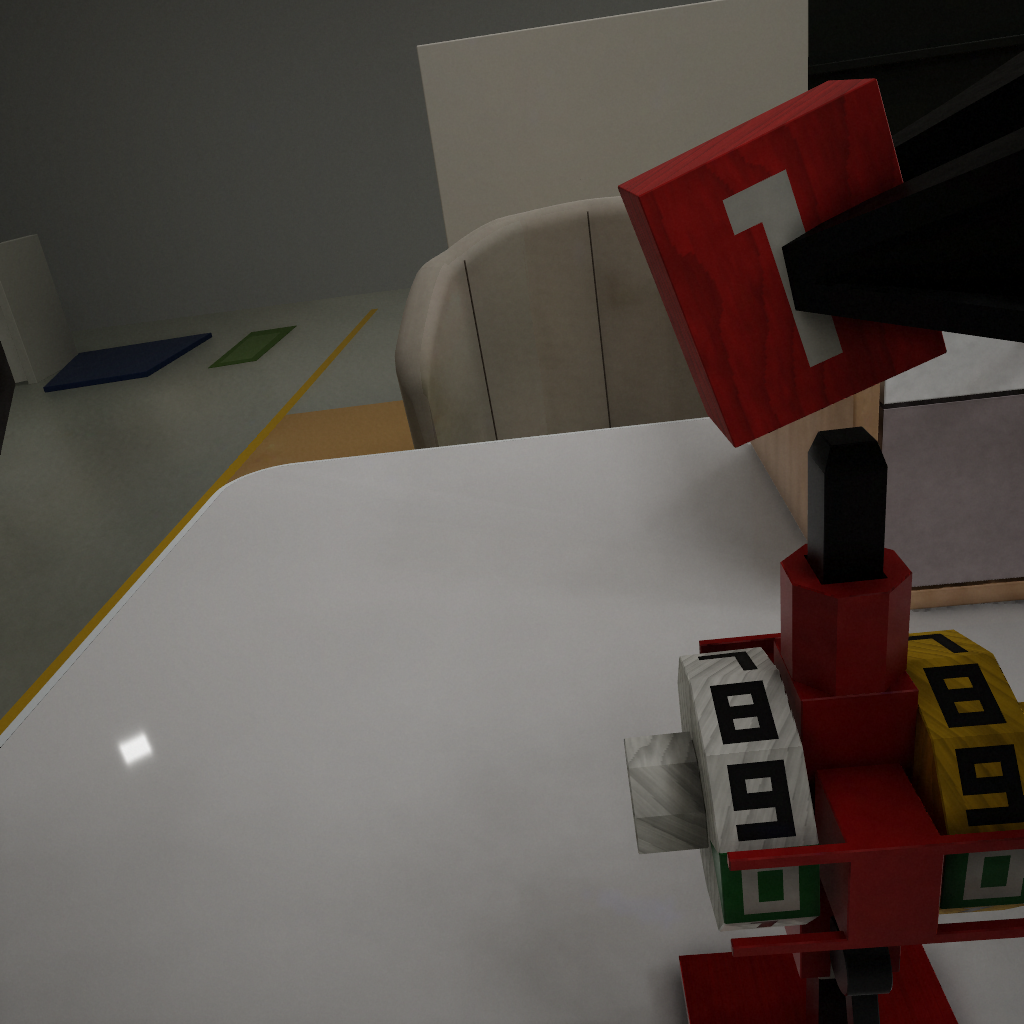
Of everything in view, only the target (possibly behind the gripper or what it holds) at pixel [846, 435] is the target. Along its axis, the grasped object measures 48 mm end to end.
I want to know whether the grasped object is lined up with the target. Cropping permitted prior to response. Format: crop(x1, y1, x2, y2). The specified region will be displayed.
crop(674, 170, 1024, 520)
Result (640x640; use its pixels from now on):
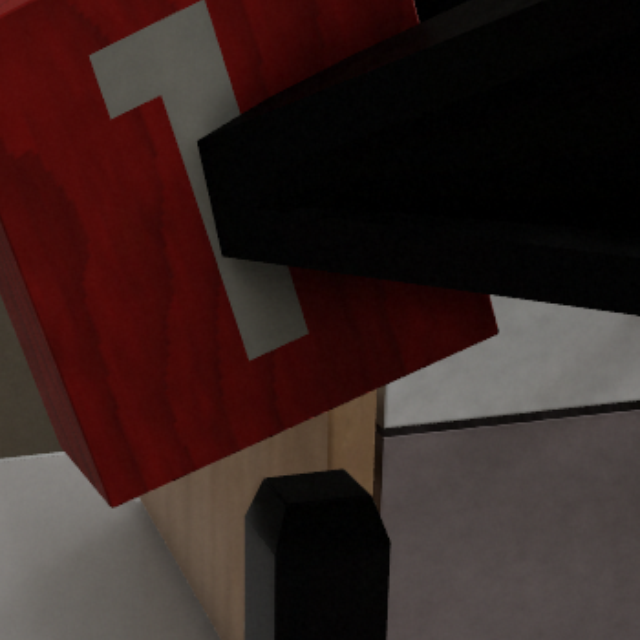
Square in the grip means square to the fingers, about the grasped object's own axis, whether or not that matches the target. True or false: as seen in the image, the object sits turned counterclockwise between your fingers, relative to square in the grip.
True
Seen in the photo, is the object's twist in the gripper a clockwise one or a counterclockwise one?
It's a counterclockwise twist.
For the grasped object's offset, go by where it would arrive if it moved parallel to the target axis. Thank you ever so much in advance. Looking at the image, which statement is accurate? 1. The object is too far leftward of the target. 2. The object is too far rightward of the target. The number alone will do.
1
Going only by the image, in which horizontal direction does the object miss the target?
Leftward
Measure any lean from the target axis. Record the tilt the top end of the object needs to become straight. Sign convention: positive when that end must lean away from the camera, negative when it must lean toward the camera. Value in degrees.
8°
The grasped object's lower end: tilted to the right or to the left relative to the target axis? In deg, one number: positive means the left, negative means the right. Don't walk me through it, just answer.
-16
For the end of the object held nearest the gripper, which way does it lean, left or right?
left
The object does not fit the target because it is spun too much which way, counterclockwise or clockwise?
counterclockwise
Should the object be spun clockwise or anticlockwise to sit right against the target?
clockwise
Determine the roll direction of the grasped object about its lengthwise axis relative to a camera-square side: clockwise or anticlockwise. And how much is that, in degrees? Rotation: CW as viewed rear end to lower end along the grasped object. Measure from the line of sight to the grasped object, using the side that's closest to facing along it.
15° anticlockwise
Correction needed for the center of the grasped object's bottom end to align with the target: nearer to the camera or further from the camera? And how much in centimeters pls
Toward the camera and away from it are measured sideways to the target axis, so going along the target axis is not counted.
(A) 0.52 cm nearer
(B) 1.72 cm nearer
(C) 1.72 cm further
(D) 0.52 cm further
D
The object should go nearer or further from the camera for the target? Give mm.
Further, 5.2 mm.
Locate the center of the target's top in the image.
[315, 485]
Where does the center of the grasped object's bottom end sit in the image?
[266, 395]
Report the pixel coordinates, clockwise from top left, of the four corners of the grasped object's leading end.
[60, 448], [410, 288], [501, 334], [112, 510]
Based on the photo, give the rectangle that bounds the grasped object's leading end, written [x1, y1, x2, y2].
[60, 288, 501, 510]
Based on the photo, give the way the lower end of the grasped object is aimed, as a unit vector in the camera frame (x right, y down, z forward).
[0.43, 0.81, 0.41]
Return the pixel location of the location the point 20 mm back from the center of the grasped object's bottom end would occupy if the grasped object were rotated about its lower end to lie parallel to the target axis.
[268, 198]
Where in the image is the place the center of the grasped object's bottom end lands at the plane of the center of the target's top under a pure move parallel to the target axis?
[265, 503]
